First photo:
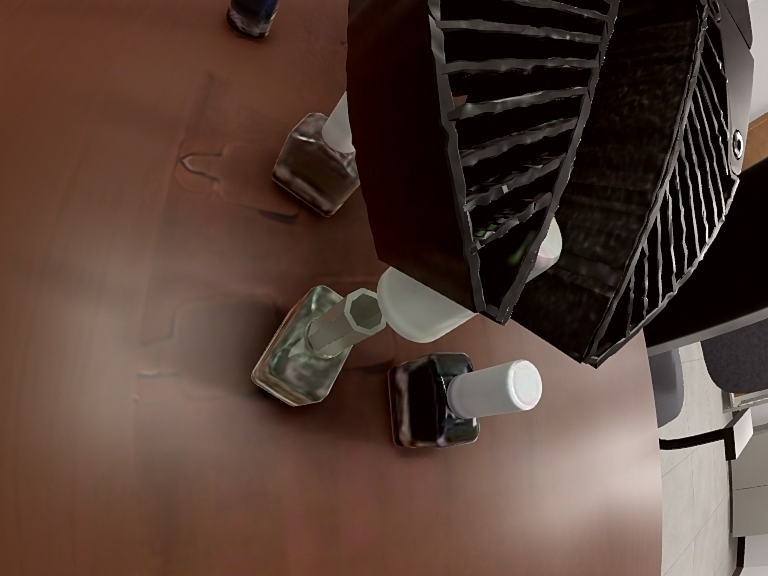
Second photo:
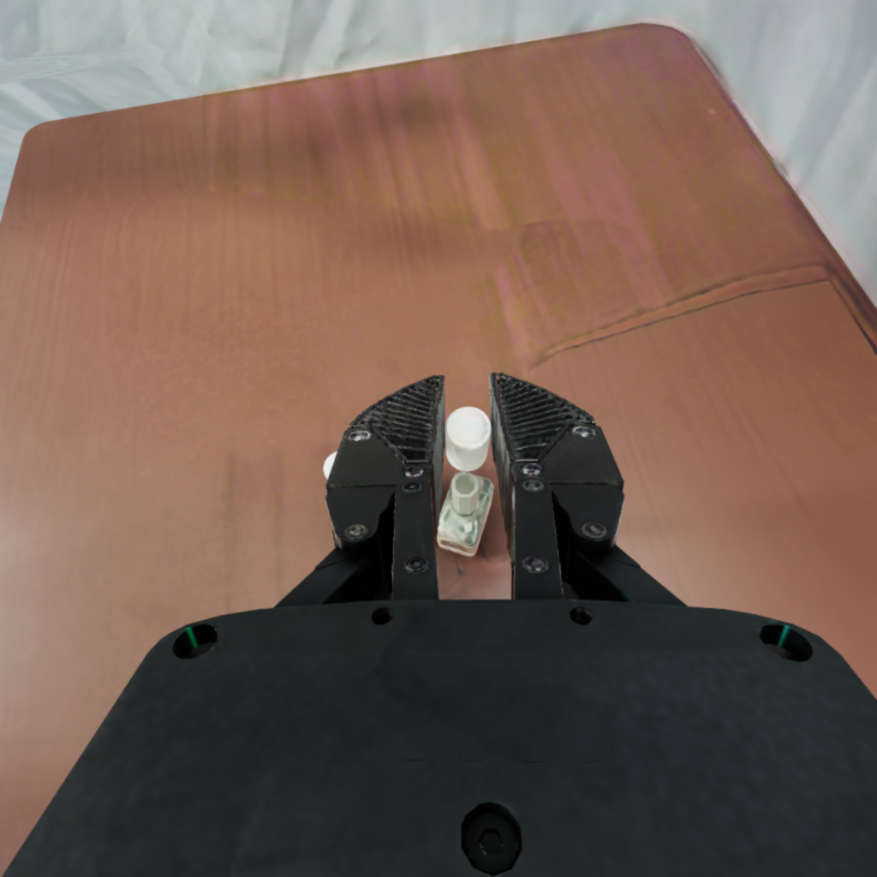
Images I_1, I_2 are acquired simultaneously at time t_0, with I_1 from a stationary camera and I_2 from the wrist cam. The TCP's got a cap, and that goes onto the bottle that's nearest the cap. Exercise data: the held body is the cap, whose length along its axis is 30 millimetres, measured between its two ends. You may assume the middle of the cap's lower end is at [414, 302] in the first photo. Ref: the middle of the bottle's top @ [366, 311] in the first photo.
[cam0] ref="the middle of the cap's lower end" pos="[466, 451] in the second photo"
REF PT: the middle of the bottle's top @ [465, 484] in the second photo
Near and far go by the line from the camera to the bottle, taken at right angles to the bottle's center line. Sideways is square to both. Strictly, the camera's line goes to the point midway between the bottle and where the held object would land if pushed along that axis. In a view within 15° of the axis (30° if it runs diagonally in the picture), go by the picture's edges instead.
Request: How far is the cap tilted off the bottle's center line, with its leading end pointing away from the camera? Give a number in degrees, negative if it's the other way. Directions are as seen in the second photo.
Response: 7
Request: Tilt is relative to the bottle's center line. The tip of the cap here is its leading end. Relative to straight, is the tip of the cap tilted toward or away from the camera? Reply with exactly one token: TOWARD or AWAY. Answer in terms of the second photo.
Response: AWAY
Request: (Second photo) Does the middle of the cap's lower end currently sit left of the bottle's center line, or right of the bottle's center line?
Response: Right
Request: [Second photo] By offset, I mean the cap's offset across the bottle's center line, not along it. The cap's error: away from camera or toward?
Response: Away from the camera.
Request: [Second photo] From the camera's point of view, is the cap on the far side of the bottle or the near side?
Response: The far side
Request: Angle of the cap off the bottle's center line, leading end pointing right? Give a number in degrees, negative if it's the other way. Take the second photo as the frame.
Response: -1
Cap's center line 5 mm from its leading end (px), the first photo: [429, 291]
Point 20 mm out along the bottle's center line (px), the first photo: [410, 283]
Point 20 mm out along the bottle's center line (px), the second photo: [465, 467]
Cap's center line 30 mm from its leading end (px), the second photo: [468, 427]
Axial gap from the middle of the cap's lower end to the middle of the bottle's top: 23 mm
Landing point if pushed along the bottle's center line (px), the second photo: [466, 472]
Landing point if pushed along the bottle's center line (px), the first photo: [360, 332]
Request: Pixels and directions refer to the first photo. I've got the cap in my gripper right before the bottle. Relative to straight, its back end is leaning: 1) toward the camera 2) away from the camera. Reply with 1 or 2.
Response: 2
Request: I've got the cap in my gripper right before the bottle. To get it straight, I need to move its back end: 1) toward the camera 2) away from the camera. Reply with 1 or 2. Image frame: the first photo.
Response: 1
